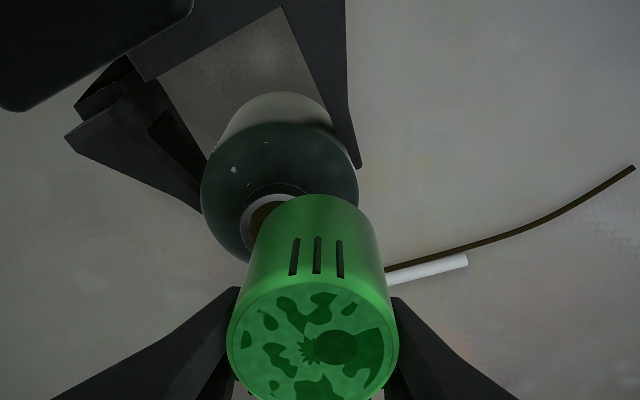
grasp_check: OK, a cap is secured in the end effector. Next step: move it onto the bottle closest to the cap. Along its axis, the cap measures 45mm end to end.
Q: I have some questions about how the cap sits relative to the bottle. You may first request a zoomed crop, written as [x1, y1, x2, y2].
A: [160, 120, 440, 400]
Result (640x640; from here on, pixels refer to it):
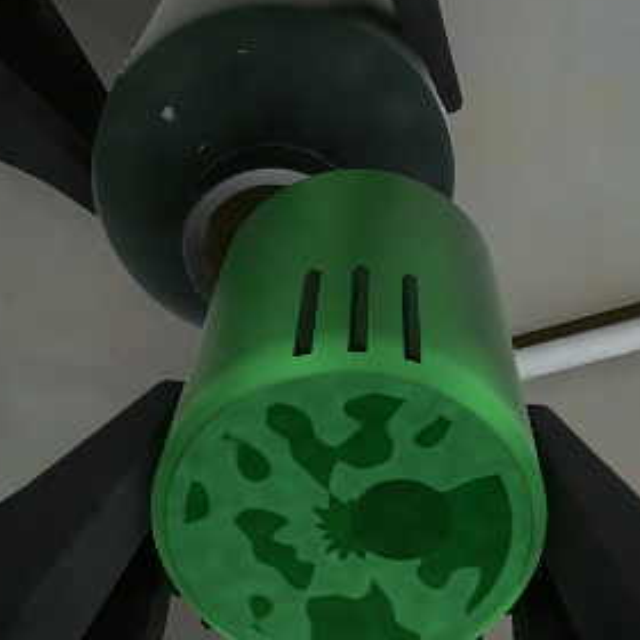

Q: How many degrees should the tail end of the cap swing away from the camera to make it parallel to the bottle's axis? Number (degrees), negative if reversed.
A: 0

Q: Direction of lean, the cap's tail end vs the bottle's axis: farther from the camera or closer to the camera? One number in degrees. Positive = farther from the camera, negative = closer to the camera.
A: 0

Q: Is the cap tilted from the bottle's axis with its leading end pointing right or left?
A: Right

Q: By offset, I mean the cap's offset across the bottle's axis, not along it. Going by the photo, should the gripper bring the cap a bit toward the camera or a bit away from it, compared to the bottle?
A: A bit toward the camera, 0.8 mm.

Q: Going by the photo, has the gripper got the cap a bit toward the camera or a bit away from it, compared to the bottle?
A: A bit away from the camera, 0.8 mm.
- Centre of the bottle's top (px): (272, 253)
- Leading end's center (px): (359, 296)
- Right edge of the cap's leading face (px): (498, 296)
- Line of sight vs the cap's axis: 28°
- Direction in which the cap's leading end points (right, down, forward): [0.02, -0.37, 0.93]
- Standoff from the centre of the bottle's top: 1.23 cm
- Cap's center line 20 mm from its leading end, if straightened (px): (369, 380)
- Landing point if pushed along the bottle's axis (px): (354, 255)
